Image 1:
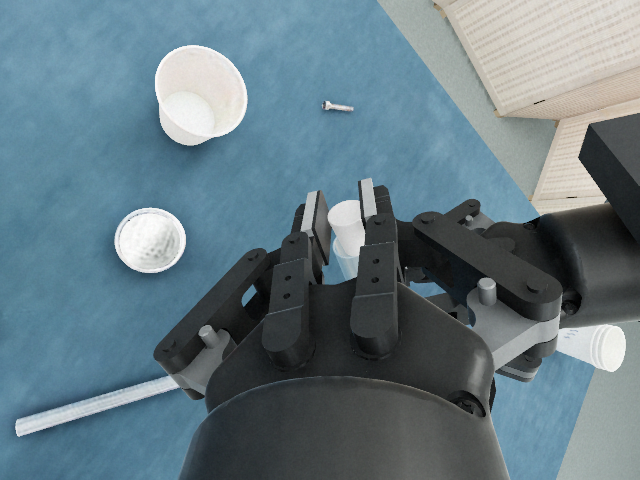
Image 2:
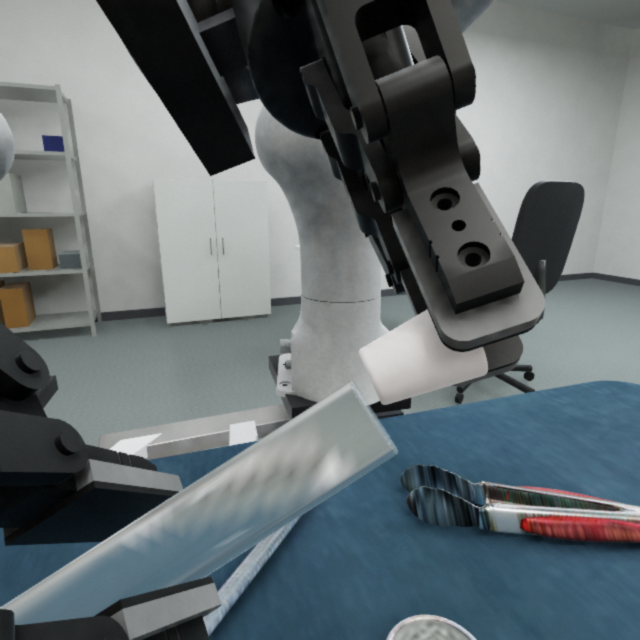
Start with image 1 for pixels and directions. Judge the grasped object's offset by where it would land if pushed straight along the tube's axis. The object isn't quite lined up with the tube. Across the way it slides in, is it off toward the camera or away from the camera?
toward

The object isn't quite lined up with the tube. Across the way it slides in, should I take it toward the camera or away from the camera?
away

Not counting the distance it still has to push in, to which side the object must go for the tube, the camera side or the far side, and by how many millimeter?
To the far side, 8.1 mm.

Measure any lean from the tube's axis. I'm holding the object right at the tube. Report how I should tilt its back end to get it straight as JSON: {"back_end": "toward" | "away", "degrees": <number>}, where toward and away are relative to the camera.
{"back_end": "toward", "degrees": 9}

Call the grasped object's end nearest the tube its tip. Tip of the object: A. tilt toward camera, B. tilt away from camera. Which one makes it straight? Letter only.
B

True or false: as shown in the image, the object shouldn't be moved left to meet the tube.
False
